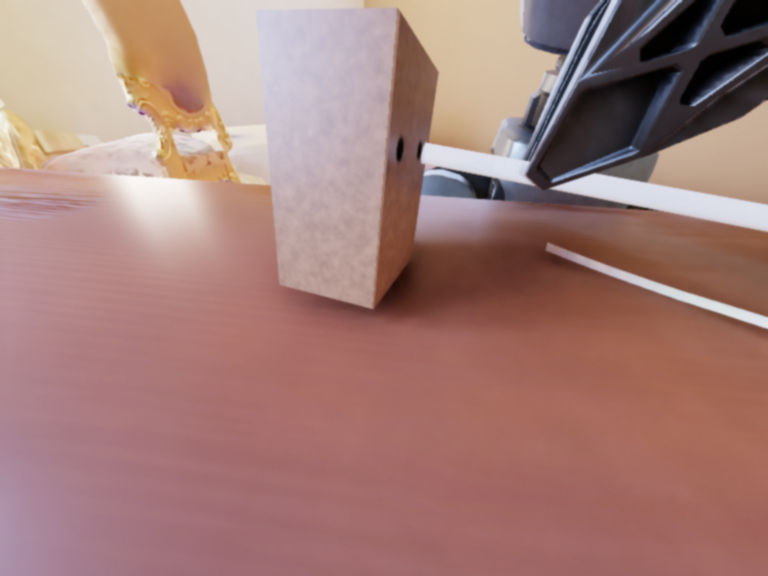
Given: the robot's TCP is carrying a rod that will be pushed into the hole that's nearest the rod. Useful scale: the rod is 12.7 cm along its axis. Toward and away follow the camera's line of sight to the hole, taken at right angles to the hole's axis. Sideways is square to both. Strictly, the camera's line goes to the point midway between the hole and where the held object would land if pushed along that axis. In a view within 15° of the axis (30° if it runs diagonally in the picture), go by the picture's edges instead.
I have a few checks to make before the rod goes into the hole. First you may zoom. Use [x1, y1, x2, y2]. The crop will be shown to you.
[390, 70, 550, 230]
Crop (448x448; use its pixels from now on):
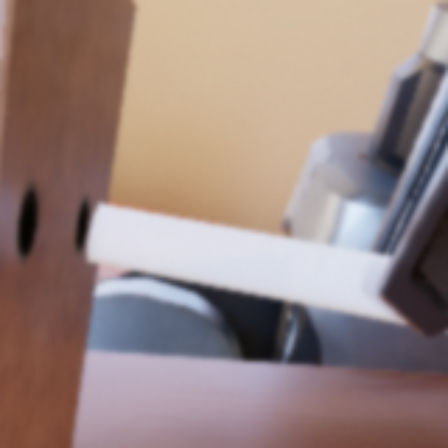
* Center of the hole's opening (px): (28,223)
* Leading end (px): (94,232)
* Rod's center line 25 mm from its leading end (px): (357,282)
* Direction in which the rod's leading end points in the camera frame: [-0.94, -0.28, 0.20]
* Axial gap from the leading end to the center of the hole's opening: 6.8 mm
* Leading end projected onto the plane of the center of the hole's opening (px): (28,225)
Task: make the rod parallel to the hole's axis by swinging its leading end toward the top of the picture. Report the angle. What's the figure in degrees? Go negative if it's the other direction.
-4
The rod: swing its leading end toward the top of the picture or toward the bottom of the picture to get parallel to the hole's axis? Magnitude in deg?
Down, 4°
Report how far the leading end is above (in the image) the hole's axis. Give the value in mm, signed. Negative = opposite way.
-0.1
